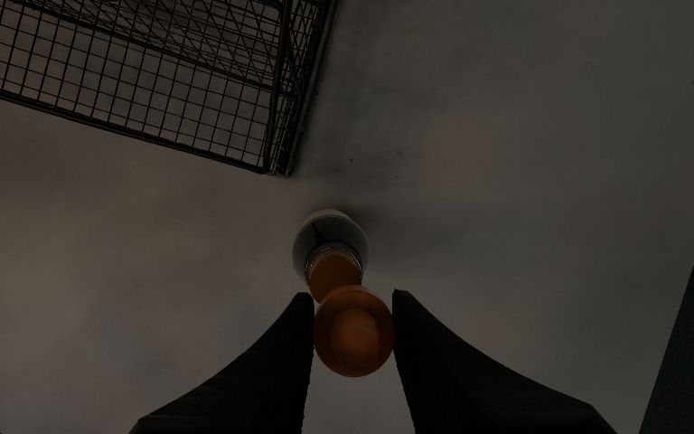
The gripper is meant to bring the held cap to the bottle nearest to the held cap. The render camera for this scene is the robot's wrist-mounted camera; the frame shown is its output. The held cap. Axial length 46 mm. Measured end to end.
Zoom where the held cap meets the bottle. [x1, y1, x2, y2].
[230, 164, 500, 434]
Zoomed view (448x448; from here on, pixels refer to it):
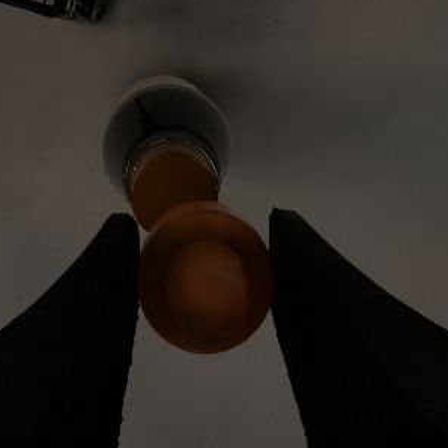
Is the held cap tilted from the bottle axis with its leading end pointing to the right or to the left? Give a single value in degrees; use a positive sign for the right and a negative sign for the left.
+1.0
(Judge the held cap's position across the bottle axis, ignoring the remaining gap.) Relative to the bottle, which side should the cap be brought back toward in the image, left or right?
Left
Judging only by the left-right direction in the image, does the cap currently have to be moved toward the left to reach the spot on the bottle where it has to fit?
Yes
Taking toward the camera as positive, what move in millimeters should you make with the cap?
11.4 mm
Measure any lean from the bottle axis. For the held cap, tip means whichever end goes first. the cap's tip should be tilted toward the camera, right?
yes
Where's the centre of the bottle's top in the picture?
(175, 198)
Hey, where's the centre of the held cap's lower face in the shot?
(202, 264)
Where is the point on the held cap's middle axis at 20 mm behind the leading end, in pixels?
(205, 281)
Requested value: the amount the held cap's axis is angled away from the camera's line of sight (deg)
10.2
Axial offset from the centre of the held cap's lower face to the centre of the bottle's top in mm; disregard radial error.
20.9 mm
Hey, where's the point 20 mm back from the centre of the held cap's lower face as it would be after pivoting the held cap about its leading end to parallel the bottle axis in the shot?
(212, 305)
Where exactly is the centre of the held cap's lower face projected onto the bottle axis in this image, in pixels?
(179, 224)
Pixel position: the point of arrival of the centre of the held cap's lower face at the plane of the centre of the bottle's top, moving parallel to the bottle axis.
(195, 233)
